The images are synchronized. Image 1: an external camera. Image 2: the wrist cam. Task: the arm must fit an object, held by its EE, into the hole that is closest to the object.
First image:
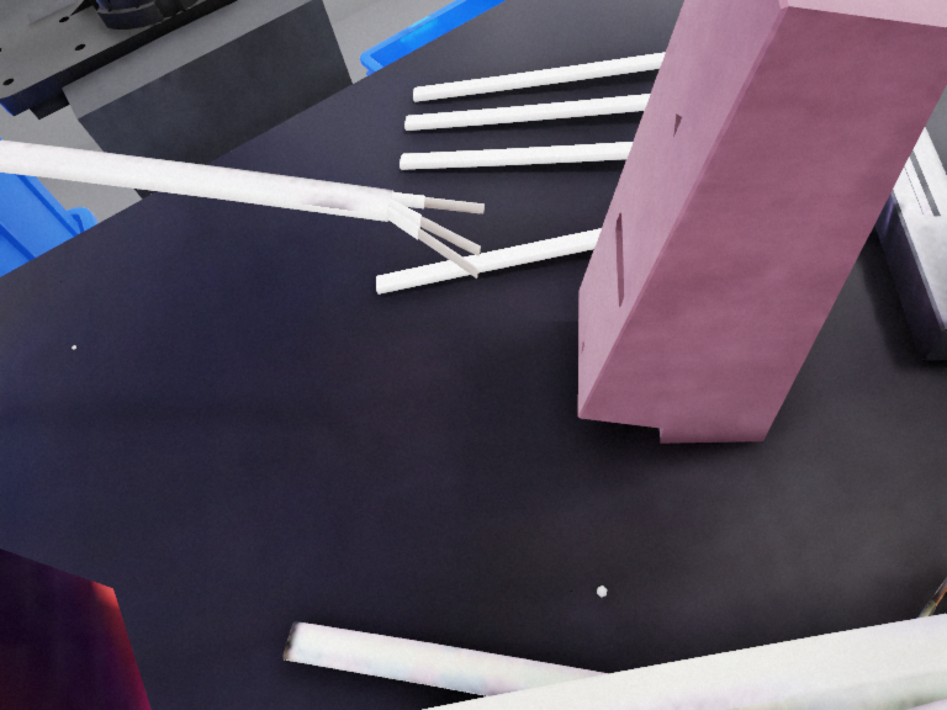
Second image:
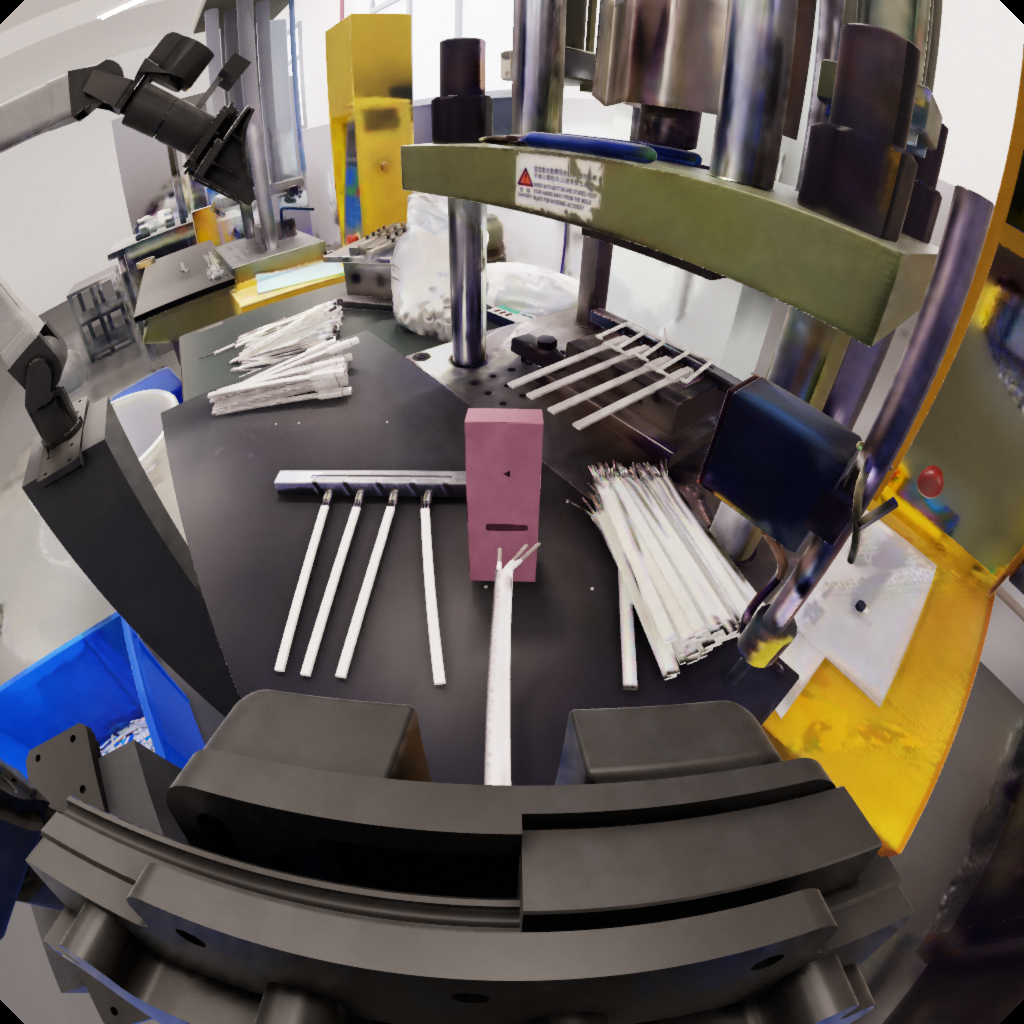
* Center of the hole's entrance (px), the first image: (619,258)
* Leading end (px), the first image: (481,239)
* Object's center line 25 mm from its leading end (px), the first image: (357,225)
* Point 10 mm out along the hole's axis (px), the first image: (575,253)
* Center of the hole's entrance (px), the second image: (506,527)
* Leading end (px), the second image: (519,546)
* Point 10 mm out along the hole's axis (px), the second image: (506,537)
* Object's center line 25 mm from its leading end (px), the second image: (519,575)
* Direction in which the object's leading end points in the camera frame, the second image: [0.00, -0.52, 0.85]
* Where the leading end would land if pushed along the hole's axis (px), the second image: (519,516)
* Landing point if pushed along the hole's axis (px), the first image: (632,259)
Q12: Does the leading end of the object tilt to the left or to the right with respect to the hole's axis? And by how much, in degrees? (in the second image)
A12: Left, 1°
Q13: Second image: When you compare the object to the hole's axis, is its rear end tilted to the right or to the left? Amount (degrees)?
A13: Right, 1°
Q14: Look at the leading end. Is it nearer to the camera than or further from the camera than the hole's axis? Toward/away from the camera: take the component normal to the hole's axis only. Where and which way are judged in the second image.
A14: Nearer
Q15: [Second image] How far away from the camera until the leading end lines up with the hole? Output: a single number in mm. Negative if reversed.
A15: 8
